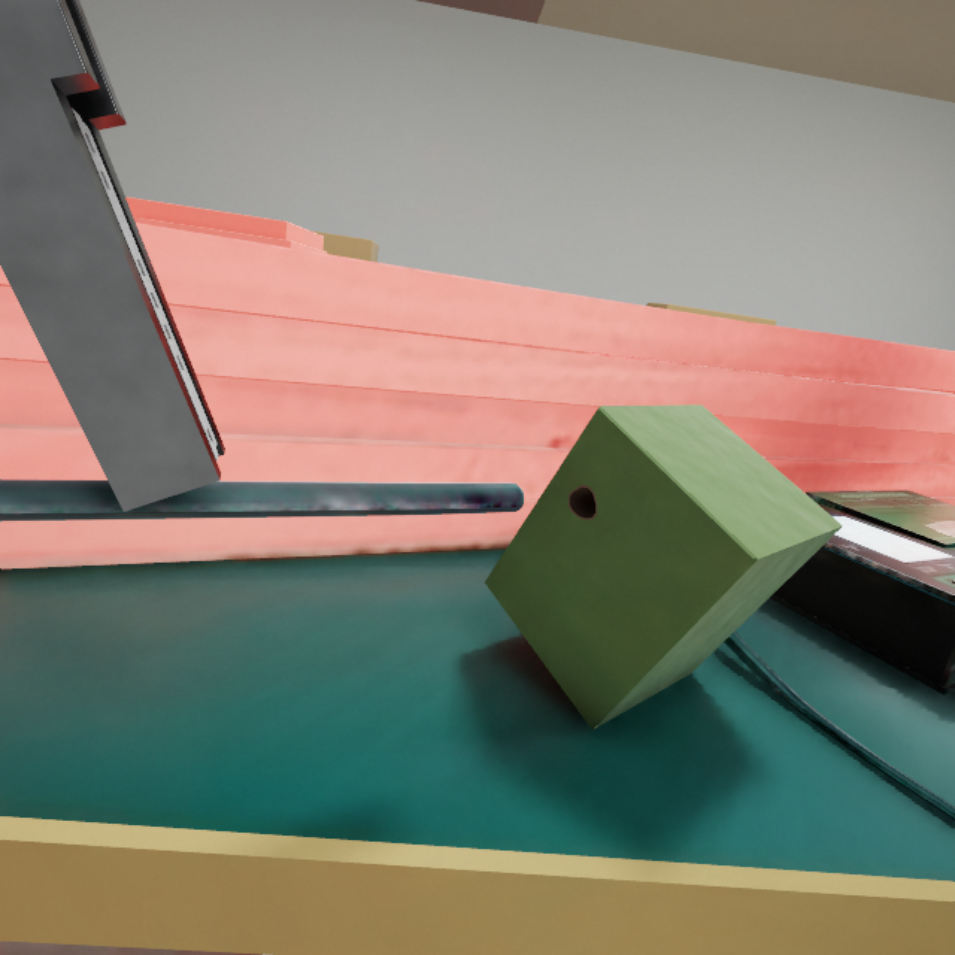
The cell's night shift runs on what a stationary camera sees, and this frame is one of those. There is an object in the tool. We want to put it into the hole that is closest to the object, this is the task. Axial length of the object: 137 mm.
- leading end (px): [518, 497]
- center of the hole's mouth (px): [582, 504]
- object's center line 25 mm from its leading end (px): [396, 498]
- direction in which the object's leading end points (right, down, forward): [0.84, 0.01, 0.54]
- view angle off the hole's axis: 38.3°
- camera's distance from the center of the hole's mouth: 14.8 cm
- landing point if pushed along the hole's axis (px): [607, 484]
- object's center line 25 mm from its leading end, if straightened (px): [412, 513]

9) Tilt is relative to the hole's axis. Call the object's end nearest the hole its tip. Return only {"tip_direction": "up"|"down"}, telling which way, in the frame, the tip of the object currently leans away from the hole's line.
{"tip_direction": "down"}

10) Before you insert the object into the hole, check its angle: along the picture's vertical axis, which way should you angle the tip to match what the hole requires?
Up

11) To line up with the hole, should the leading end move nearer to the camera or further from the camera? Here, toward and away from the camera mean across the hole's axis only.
further

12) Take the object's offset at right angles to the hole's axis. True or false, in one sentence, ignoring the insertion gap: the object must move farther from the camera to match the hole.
True, it must move farther from the camera.

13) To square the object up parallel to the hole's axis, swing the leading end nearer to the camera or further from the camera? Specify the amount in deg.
9.8° further

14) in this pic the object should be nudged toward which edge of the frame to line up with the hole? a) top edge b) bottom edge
b

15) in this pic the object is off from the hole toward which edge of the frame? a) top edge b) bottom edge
a
